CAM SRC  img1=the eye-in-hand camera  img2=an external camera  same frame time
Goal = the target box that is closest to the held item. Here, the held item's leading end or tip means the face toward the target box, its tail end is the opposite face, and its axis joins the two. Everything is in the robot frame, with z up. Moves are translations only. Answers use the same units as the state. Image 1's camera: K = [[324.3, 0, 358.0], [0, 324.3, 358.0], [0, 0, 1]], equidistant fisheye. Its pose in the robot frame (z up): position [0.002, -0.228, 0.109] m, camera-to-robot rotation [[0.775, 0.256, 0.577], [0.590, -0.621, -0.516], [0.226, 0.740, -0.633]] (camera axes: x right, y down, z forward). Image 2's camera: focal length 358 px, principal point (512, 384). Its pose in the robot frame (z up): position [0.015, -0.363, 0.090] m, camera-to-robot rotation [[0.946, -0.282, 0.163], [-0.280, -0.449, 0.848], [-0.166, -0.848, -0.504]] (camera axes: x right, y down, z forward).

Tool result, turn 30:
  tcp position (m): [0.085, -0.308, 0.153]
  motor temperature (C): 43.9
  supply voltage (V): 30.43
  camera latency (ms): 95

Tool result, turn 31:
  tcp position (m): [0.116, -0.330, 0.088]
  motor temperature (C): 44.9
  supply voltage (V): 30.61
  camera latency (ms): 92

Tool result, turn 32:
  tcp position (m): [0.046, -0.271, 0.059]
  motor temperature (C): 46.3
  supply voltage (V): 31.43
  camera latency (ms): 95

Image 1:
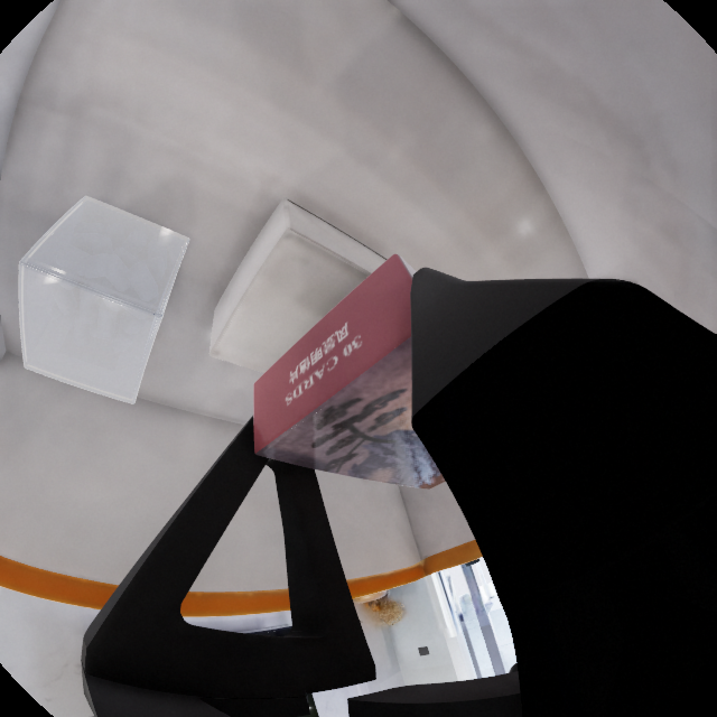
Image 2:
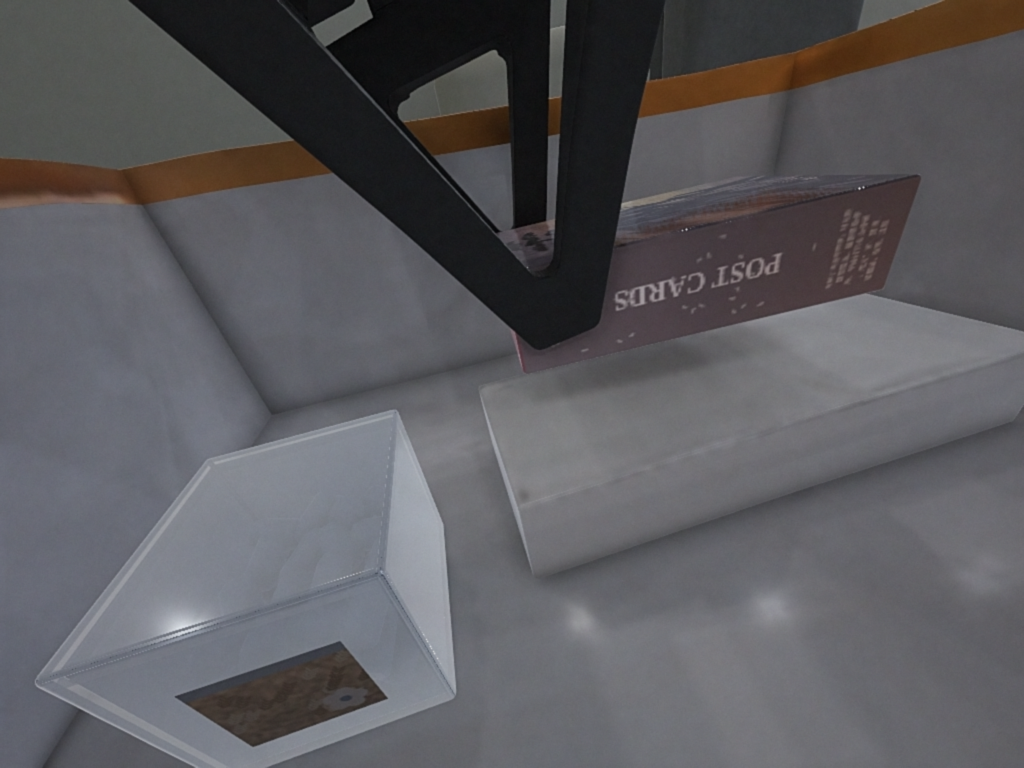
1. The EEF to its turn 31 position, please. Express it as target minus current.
[0.070, -0.059, 0.029]
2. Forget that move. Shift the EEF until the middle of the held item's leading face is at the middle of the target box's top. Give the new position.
[0.065, -0.283, 0.037]
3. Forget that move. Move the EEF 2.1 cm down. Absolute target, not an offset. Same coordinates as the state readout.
[0.046, -0.271, 0.038]
